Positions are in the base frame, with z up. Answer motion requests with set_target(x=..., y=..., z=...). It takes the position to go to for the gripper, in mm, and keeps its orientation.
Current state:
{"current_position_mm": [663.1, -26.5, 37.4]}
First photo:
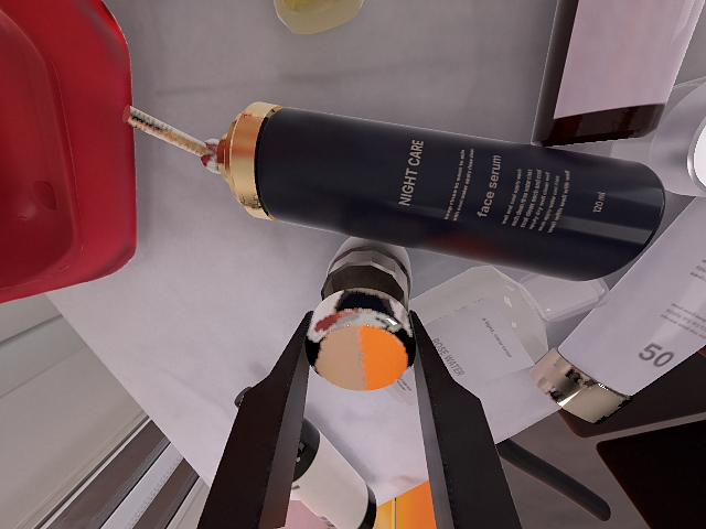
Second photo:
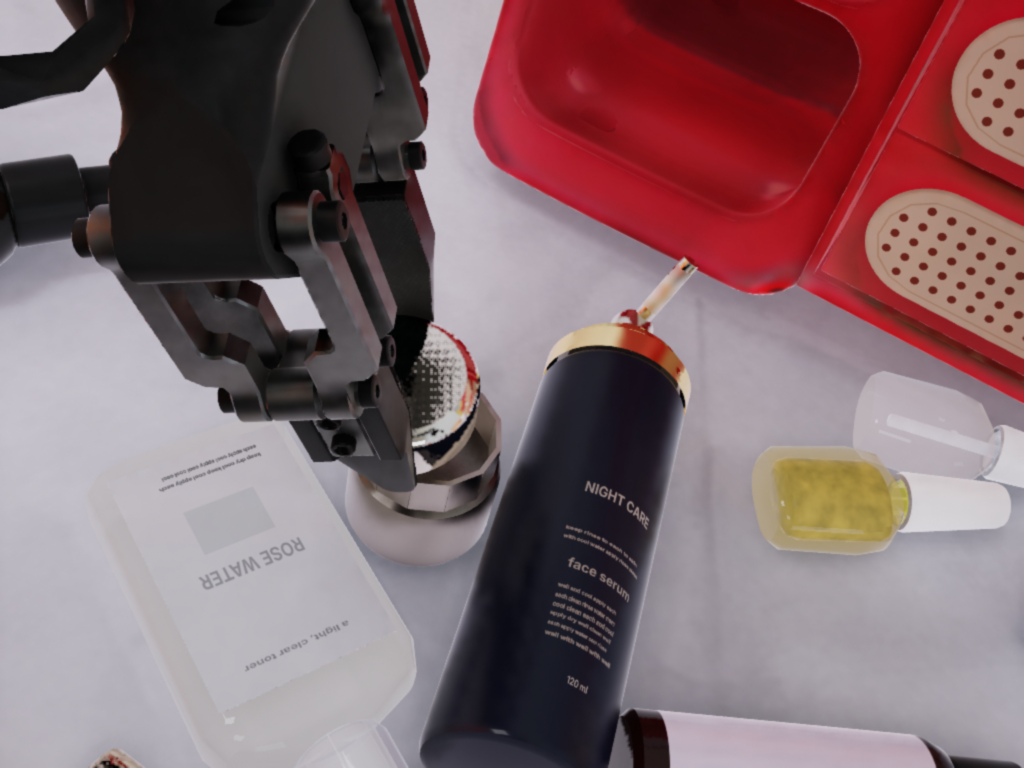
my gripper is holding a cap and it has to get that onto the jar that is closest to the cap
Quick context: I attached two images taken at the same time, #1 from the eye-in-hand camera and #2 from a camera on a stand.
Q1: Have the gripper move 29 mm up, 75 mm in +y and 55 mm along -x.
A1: set_target(x=608.1, y=48.5, z=66.4)
